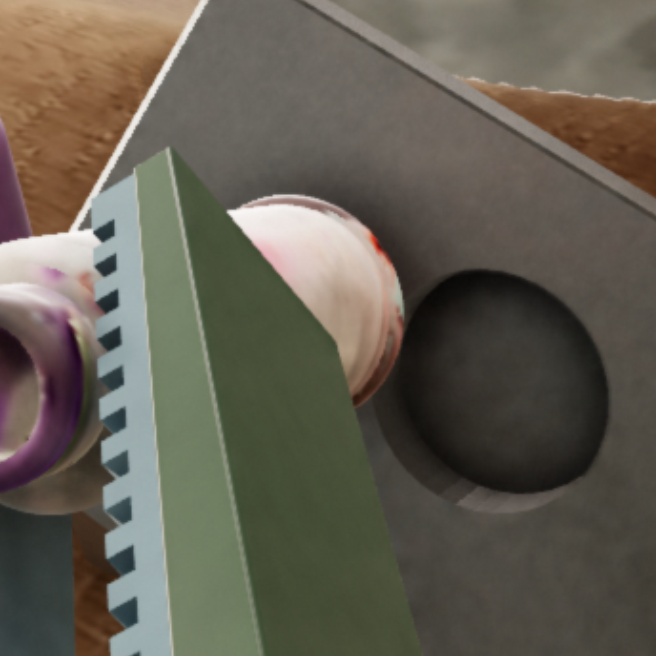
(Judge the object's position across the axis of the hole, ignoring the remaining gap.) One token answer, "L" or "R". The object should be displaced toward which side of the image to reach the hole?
R
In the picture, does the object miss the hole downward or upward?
It misses upward in the picture.
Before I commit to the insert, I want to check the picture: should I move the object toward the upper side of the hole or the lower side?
Move it toward the lower side in the picture.
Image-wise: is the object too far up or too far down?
Too far up
